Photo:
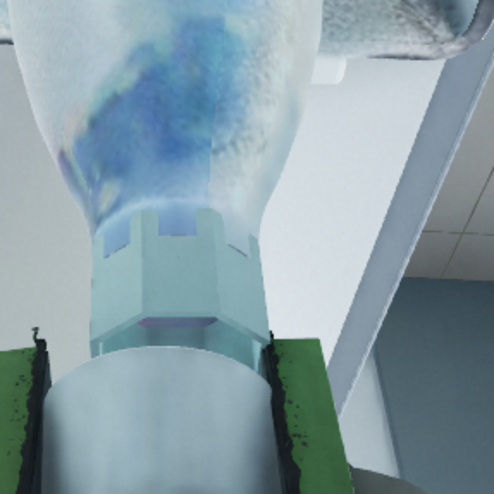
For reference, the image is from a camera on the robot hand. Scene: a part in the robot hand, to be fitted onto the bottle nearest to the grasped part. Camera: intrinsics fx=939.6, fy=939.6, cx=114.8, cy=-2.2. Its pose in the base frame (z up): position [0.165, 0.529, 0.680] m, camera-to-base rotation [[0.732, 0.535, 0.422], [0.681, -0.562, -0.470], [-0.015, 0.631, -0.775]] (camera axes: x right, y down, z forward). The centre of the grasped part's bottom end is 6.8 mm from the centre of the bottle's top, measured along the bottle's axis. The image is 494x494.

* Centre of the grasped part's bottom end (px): (159,403)
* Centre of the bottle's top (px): (179,361)
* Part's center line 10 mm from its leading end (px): (161,472)
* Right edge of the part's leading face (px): (276,401)
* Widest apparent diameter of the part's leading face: 232 px
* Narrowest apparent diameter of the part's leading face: 116 px
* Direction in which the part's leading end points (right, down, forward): [0.01, -0.63, 0.77]
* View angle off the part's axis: 63°
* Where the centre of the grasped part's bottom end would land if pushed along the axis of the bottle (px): (158,361)
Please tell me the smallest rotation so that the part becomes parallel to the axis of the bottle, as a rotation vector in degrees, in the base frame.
[0, -1, 0]
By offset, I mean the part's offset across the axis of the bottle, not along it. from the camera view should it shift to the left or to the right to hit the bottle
to the right
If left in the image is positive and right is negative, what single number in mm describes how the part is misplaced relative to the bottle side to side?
+3.2 mm
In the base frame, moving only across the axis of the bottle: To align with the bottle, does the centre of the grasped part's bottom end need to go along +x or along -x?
+x
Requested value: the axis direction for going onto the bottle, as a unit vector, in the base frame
[0.00, 0.00, -1.00]
